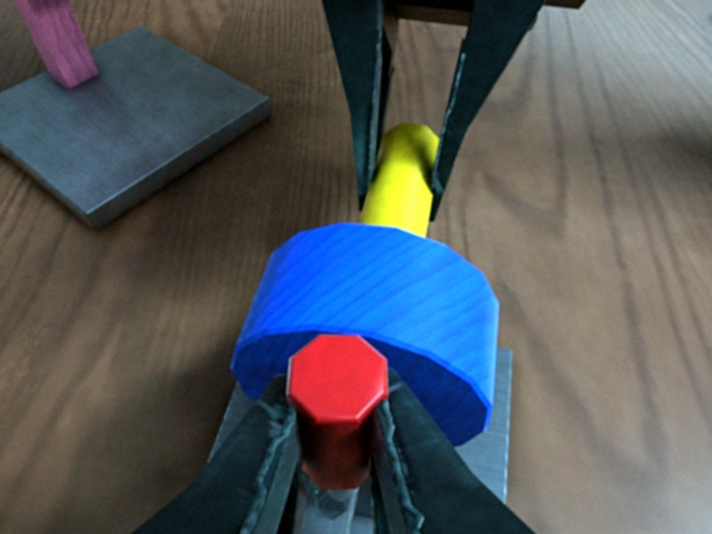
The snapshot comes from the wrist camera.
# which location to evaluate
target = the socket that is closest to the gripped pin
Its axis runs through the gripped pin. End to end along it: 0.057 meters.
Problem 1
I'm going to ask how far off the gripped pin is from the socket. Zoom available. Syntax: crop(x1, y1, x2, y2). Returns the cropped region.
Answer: crop(280, 420, 390, 530)
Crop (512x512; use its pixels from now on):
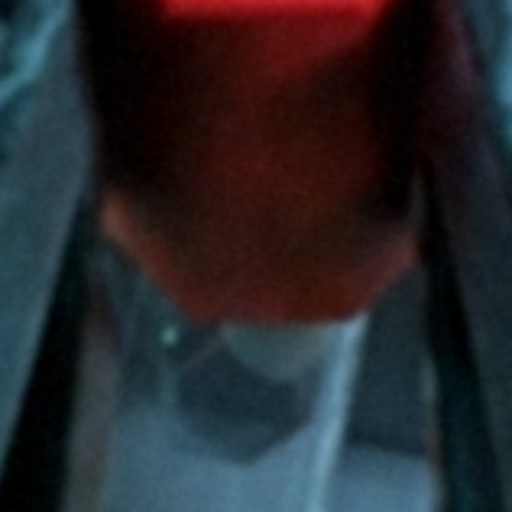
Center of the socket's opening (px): [231, 362]
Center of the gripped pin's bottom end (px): [281, 354]
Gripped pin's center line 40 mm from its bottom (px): [273, 9]
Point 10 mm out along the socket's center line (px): [225, 302]
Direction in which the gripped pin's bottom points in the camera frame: [-0.01, 0.64, 0.77]
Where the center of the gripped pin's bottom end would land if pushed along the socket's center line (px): [281, 367]
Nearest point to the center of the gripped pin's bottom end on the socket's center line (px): [230, 350]
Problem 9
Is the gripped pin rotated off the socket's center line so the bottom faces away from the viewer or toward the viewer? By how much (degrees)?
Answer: Toward, 1.9 degrees
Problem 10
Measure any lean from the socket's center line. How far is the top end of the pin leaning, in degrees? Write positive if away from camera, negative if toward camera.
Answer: +1.9°
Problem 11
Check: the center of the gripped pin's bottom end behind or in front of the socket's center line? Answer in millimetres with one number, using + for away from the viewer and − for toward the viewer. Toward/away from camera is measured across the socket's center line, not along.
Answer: -0.5
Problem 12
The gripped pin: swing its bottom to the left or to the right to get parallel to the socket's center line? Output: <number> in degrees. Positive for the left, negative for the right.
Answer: -0.6
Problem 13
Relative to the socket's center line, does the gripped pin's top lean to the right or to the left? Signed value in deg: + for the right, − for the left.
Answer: +0.6
